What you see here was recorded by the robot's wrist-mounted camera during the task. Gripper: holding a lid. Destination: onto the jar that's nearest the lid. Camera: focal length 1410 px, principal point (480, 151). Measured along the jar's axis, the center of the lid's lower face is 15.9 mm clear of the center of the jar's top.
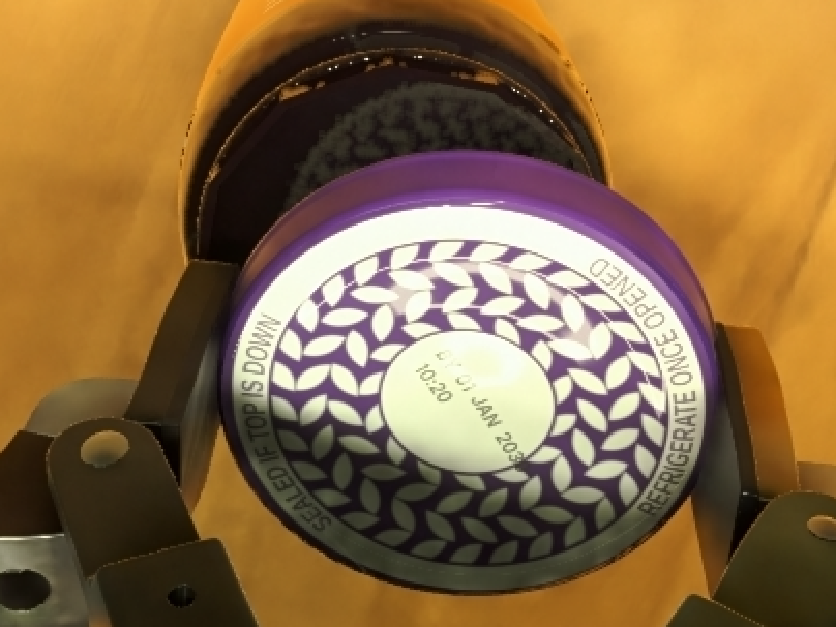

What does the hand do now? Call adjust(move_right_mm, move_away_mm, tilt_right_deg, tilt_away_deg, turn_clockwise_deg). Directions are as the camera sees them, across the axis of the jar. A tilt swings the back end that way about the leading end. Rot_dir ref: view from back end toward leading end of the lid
adjust(-7.4, -9.3, 8, -10, 0)
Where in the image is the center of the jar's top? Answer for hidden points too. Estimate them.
(403, 267)
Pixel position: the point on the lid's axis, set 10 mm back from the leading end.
(466, 411)
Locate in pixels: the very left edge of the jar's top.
(196, 297)
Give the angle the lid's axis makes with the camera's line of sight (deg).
36
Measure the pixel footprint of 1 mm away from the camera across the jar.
6.5
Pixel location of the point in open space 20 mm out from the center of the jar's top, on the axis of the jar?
(408, 323)
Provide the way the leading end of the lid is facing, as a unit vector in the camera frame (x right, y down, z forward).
[0.04, -0.46, 0.89]
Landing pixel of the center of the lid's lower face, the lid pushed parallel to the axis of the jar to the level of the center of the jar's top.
(461, 319)
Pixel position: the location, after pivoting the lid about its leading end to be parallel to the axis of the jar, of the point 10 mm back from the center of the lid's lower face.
(476, 398)
